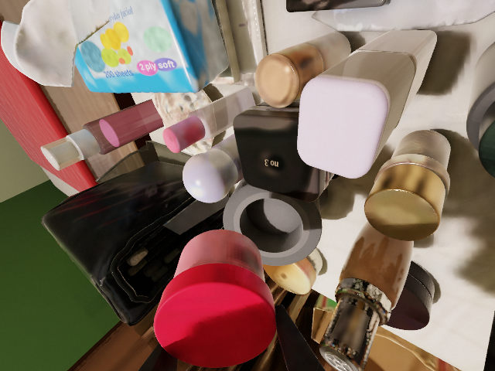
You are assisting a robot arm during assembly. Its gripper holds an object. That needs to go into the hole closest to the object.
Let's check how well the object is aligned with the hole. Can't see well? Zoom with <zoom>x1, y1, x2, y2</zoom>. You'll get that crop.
<zoom>130, 120, 360, 350</zoom>
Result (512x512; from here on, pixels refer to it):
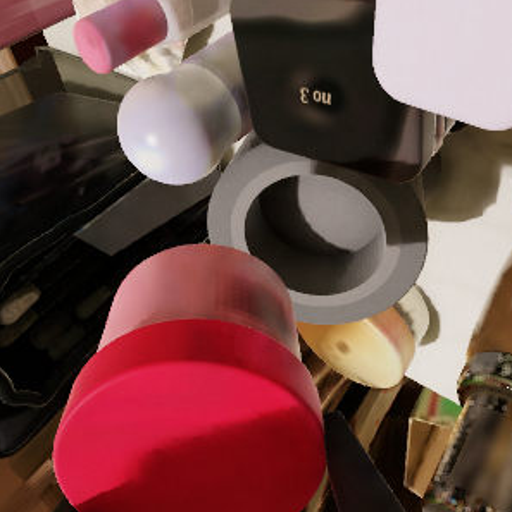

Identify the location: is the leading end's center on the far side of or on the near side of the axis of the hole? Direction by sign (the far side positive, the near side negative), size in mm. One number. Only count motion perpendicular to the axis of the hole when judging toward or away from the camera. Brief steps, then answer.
Leading end at (203, 317), hole at (313, 237)
Gap along the axis ≈ 61.4 mm
Pushed straight in, it lands at (254, 206)
Its miss has a component of 10.2 px to the near side
Scale that way ≈ 2.25 px/mm
Offset = 10.2 / 2.25 = 4.5 mm
So: -4.5

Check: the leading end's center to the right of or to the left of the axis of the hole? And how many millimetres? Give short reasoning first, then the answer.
Leading end at (203, 317), hole at (313, 237)
Gap along the axis ≈ 61.4 mm
Pushed straight in, it lands at (254, 206)
Its miss has a component of 65.9 px left
Scale that way ≈ 2.68 px/mm
Offset = 65.9 / 2.68 = 24.6 mm
So: left, 24.6 mm

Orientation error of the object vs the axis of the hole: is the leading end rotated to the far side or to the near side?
far side

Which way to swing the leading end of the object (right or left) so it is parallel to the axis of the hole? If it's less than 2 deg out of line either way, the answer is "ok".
right

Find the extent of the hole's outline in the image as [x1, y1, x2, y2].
[244, 174, 385, 295]

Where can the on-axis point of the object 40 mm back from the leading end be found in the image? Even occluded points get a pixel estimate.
(193, 449)

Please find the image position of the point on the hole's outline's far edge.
(293, 290)

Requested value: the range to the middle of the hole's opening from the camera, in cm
20.7 cm

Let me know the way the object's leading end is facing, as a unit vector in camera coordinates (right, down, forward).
[-0.05, -0.39, 0.92]

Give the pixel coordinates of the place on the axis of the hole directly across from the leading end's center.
(284, 360)
